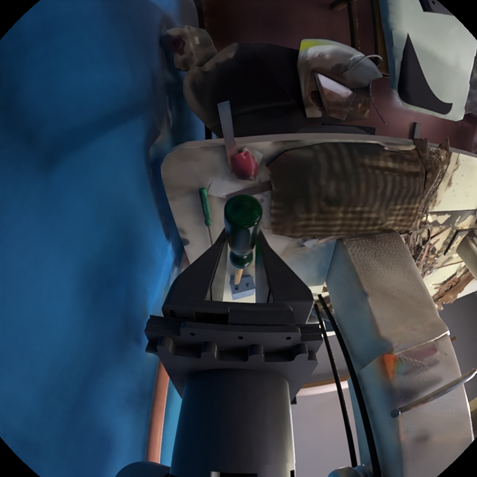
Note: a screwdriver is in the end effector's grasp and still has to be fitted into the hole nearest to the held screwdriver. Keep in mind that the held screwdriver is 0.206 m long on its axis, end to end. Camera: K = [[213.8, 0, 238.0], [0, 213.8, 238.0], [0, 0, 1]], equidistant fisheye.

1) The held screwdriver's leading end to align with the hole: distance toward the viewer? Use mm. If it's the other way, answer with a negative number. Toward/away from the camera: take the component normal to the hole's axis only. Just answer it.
5.5
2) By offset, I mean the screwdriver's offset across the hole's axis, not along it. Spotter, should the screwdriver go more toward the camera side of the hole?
Yes
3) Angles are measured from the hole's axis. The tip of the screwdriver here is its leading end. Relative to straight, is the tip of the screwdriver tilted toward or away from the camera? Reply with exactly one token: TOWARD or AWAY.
AWAY
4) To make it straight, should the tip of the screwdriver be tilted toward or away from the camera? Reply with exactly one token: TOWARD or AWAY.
TOWARD
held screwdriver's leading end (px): x=236, y=283
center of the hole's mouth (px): x=236, y=287
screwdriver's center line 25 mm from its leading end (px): x=236, y=279
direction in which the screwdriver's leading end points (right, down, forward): [-0.02, 0.41, 0.91]
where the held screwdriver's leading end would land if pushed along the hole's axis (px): x=236, y=283
